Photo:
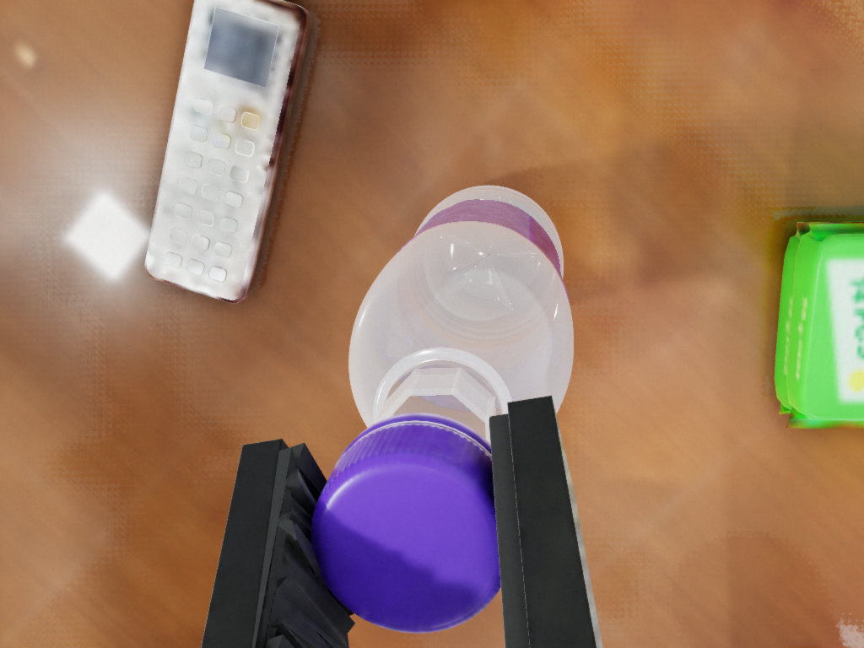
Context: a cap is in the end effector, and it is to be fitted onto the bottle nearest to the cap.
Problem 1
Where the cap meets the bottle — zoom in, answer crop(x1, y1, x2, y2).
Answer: crop(310, 260, 610, 560)
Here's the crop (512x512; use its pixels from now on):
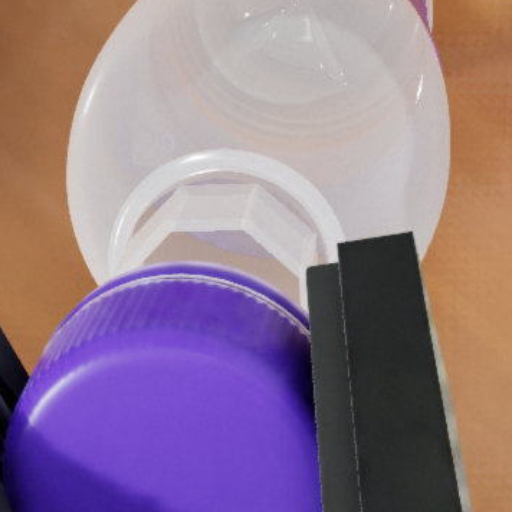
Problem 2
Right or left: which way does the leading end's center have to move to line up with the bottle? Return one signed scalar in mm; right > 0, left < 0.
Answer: -0.5
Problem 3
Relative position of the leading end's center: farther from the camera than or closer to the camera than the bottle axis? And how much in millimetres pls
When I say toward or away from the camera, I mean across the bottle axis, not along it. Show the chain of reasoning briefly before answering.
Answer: Leading end at [193, 403], bottle at [212, 314]
Gap along the axis ≈ 27.6 mm
Pushed straight on, it lands at [223, 293]
Its miss has a component of 22.7 px closer to the camera
Scale that way ≈ 7.99 px/mm
Offset = 22.7 / 7.99 = 2.8 mm
Answer: closer, 2.8 mm
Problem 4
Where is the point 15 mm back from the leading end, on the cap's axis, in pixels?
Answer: [170, 485]
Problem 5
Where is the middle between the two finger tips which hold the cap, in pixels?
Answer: [181, 367]
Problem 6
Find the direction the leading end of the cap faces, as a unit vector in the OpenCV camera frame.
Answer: [0.12, -0.27, 0.96]
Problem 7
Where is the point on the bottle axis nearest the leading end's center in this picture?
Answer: [180, 427]
